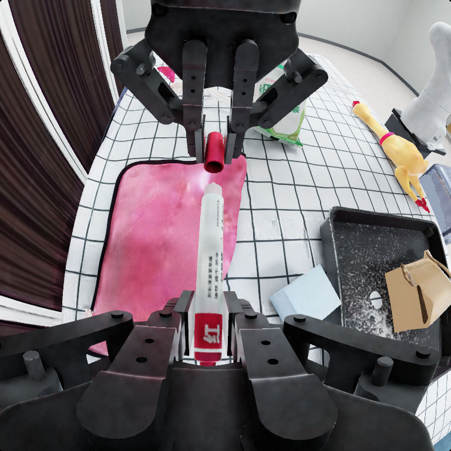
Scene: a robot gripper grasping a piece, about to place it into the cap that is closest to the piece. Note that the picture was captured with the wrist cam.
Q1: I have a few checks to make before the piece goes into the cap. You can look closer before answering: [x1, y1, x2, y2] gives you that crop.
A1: [160, 120, 260, 220]
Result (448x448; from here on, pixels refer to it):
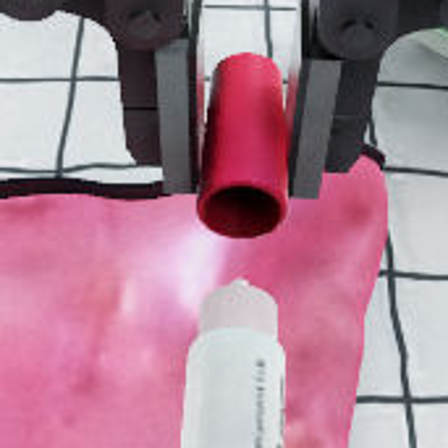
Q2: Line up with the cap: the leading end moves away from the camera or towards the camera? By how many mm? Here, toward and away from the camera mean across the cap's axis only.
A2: Away, 1.7 mm
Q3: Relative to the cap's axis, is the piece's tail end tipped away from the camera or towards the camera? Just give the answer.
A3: Towards
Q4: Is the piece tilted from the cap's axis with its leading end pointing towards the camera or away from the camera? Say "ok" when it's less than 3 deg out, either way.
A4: Away
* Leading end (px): (240, 281)
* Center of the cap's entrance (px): (242, 212)
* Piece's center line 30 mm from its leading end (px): (233, 434)
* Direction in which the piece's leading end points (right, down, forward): [0.00, -0.87, 0.50]
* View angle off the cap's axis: 49 deg
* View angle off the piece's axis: 49 deg
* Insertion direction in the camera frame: [-0.01, -0.90, 0.43]
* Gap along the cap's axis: 16.6 mm
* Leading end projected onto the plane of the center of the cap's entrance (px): (242, 205)
